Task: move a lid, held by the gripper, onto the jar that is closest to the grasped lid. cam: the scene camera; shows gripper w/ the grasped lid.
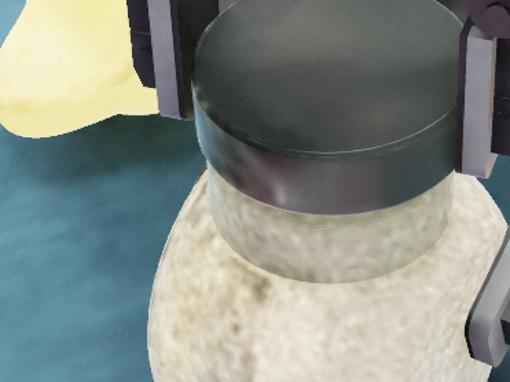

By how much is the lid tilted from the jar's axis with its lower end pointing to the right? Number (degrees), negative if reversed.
1
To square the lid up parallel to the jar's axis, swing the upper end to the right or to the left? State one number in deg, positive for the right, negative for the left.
1
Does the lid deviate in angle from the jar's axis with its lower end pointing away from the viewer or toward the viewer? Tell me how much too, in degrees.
Away, 1 deg
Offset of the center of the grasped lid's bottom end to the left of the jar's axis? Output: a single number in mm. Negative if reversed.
-1.1
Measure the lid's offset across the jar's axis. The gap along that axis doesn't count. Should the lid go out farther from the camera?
No
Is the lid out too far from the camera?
Yes
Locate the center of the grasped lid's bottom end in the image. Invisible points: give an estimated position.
(335, 120)
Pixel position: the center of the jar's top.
(330, 141)
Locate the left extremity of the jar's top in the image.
(205, 142)
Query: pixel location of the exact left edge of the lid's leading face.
(196, 124)
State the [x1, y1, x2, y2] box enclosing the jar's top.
[206, 64, 456, 228]
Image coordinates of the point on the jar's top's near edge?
(331, 229)
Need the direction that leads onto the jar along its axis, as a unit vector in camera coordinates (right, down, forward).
[0.03, 0.77, 0.63]
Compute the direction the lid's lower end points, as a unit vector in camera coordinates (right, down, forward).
[0.05, 0.76, 0.65]
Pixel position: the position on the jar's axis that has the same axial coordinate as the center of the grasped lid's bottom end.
(330, 124)
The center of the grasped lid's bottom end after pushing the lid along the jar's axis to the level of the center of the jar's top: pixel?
(335, 137)
